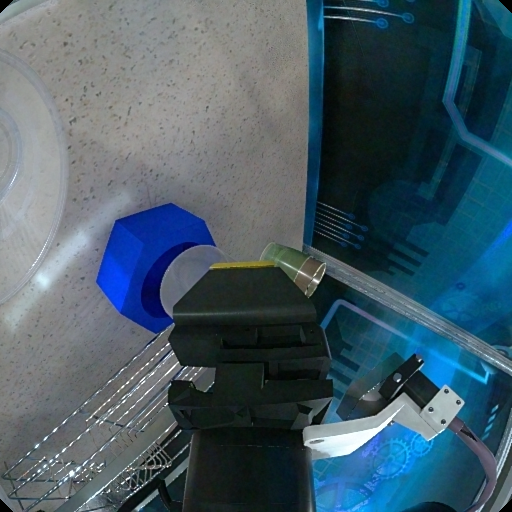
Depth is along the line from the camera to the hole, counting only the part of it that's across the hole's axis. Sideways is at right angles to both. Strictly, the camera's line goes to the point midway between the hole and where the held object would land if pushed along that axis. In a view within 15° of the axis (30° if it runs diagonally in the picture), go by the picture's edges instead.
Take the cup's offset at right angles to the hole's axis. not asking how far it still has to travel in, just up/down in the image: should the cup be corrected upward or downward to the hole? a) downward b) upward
a
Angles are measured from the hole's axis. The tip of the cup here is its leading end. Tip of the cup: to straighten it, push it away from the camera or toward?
Toward
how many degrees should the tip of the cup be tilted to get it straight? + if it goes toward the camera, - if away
+15°
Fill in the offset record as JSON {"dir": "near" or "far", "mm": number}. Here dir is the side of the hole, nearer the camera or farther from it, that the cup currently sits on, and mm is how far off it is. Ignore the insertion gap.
{"dir": "far", "mm": 10}
